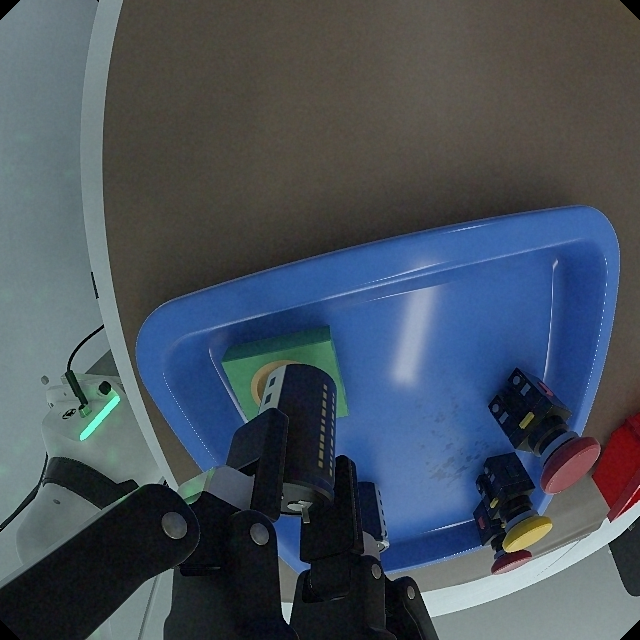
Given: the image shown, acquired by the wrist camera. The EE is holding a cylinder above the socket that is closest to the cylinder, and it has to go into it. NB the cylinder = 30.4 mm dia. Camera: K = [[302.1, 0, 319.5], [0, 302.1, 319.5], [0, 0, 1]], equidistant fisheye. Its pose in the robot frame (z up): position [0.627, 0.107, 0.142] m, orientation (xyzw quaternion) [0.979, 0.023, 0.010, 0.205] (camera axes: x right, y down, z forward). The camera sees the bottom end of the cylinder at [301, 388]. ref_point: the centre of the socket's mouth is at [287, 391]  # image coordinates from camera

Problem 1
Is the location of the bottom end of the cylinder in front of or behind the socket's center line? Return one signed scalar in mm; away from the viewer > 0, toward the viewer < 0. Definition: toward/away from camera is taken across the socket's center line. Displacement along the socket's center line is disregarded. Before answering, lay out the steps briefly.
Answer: Leading end at [301, 388], socket at [287, 391]
Gap along the axis ≈ 18.0 mm
Pushed straight in, it lands at [302, 366]
Its miss has a component of 27.0 px toward the viewer
Scale that way ≈ 1.65 px/mm
Offset = 27.0 / 1.65 = 16.4 mm
=> -16.4
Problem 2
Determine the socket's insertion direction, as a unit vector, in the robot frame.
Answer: [0.00, 0.00, -1.00]
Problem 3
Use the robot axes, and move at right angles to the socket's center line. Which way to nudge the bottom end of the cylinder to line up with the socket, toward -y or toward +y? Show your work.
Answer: Move to the right ≈ -6.2 mm, along [1.00, -0.08, 0.00]
Move away from the viewer ≈ 16.3 mm, along [-0.08, -1.00, 0.00]
y: -6.2 × -0.08 + 16.3 × -1.0 = -15.8 mm
=> -y
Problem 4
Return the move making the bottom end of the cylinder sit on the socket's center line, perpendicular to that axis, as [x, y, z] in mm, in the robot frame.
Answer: [-7.4, -15.8, 0.0]
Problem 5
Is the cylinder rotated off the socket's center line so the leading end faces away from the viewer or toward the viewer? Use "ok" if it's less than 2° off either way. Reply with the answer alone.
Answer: toward
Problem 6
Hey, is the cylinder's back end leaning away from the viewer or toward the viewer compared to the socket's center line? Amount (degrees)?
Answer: away, 9°
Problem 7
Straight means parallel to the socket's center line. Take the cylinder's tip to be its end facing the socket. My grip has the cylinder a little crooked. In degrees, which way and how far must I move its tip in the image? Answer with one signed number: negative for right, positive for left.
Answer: 3°
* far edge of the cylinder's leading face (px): [298, 411]
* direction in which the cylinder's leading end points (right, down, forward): [0.06, -0.53, 0.85]
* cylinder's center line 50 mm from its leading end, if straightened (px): [295, 485]
